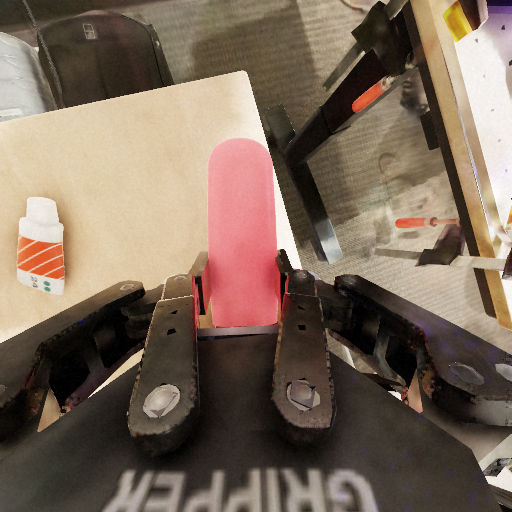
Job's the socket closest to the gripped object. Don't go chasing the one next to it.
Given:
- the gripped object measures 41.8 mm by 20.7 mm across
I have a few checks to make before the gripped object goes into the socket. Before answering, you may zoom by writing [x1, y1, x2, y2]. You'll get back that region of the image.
[120, 50, 420, 350]
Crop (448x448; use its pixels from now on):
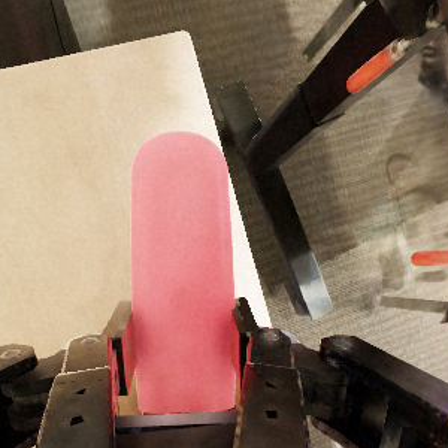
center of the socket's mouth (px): (191, 397)
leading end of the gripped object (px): (186, 397)
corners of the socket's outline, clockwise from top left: (141, 387), (232, 377), (247, 408), (141, 421)
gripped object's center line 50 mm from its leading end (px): (183, 290)
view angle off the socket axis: 53°
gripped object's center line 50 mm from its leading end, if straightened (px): (184, 291)
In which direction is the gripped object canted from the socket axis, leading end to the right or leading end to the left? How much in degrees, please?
0°
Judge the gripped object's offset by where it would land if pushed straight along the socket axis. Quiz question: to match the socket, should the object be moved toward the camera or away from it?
Away from it
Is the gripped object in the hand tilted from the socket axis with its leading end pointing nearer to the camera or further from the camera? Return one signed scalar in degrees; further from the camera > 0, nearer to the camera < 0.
-1
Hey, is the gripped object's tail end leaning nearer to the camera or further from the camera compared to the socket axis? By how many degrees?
further, 1°
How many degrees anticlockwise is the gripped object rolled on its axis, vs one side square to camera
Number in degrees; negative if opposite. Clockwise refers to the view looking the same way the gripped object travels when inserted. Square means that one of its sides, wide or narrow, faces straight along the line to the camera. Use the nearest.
-1
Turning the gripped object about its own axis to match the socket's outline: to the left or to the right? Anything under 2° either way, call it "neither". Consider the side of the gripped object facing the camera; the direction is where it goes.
right
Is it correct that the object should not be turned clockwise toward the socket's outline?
Yes
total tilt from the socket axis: 1°
